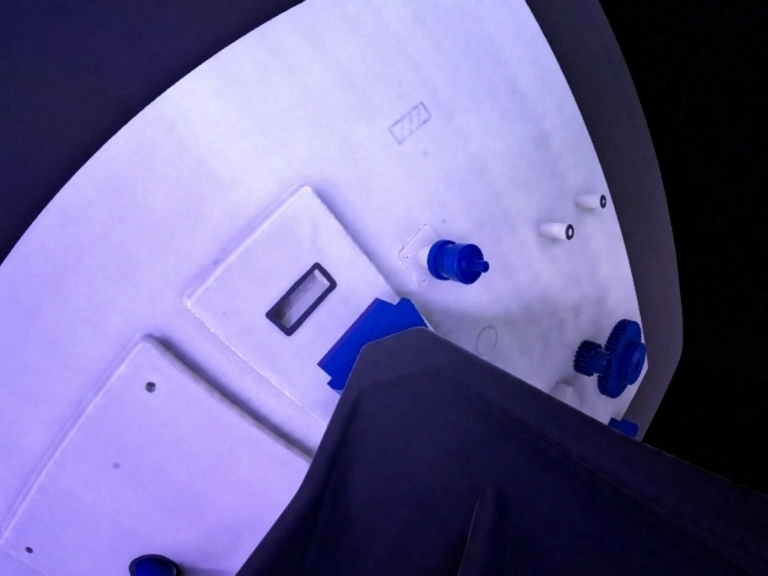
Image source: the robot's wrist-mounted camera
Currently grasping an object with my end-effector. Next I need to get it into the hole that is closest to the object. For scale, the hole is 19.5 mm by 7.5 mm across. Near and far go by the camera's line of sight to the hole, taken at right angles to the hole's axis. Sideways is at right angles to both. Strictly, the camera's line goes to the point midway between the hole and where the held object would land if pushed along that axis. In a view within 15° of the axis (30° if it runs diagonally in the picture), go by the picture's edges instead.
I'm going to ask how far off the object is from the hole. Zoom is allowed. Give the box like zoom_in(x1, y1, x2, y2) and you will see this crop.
zoom_in(250, 230, 450, 430)
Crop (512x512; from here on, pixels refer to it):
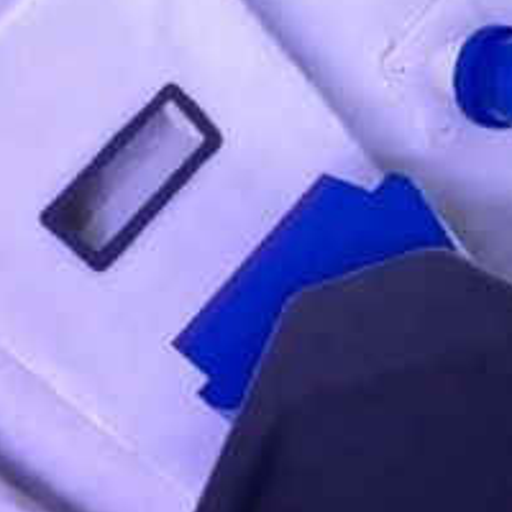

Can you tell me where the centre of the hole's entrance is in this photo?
(134, 177)

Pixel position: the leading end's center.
(272, 282)

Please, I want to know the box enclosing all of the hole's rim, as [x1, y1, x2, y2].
[57, 97, 209, 256]

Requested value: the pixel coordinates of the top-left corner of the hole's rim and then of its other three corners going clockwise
(171, 97), (209, 140), (100, 256), (57, 215)

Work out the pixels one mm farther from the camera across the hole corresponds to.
7.8

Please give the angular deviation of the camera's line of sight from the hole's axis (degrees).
23 degrees

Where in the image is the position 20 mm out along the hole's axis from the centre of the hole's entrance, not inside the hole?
(200, 216)

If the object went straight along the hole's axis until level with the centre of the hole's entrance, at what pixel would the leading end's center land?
(111, 179)

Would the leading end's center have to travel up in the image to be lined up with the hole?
yes

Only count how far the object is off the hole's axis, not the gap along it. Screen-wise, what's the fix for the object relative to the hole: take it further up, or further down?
Take it further up on the screen.

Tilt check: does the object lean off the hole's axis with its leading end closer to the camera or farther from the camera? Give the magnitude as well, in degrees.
closer, 1 degree

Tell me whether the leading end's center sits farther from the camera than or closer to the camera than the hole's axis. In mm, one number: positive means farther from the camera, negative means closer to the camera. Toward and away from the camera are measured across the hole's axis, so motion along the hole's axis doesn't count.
-2.4

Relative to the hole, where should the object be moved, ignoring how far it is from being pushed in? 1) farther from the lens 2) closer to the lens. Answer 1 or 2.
1

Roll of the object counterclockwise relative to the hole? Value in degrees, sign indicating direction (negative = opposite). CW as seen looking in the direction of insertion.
1

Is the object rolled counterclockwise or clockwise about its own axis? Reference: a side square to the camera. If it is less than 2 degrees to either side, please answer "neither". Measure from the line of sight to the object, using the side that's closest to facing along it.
clockwise
